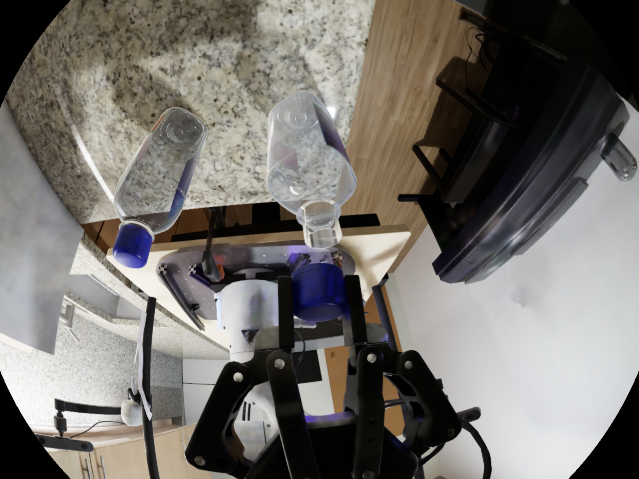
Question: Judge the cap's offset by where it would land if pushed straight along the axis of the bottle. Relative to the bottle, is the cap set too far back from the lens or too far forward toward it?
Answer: Too far forward toward the lens, 8 mm.
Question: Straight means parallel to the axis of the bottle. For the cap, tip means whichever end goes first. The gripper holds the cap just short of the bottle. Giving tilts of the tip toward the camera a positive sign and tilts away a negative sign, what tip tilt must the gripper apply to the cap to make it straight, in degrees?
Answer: +7°
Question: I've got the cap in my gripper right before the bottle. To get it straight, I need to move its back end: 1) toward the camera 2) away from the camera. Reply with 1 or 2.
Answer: 2
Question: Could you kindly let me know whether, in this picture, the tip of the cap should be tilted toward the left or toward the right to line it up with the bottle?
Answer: The tip should be tilted toward the left.
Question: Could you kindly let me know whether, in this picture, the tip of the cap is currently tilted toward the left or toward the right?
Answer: The tip is tilted toward the right.
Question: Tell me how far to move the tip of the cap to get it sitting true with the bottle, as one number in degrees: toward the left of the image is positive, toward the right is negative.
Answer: 3°
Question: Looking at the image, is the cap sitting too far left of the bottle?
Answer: Yes
